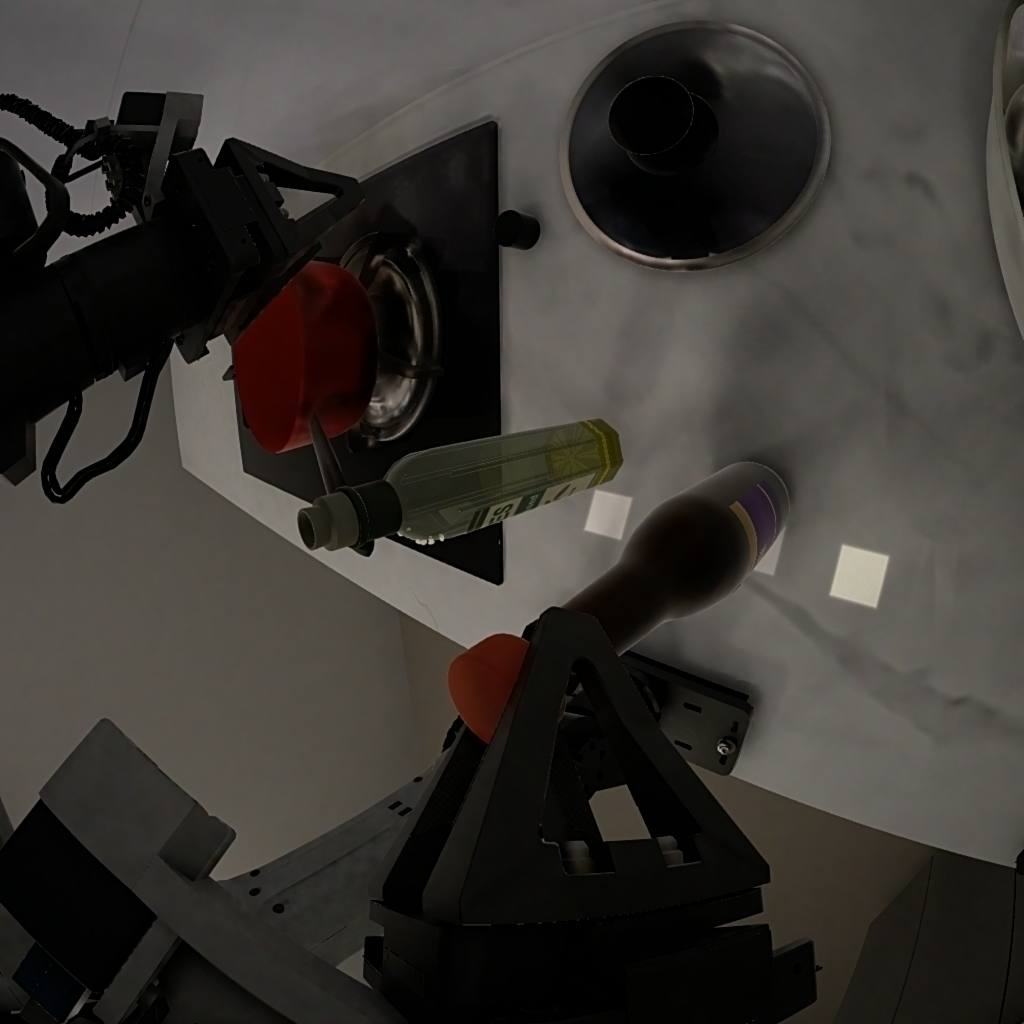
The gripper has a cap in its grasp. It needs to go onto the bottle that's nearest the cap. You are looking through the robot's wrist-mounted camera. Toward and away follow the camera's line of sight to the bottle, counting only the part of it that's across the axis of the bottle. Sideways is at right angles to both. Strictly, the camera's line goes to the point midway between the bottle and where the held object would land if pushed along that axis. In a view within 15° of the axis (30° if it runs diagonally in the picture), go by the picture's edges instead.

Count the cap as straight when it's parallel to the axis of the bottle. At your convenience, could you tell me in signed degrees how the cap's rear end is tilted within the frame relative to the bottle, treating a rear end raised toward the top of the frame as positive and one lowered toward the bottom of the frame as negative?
-2°
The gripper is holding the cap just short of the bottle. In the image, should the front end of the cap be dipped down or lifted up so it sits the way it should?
down
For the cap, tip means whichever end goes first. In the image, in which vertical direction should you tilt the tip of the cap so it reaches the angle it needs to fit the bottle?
Down
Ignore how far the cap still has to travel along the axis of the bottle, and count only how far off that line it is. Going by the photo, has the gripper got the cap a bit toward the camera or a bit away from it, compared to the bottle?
A bit toward the camera, 6.8 mm.
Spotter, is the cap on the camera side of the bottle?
Yes
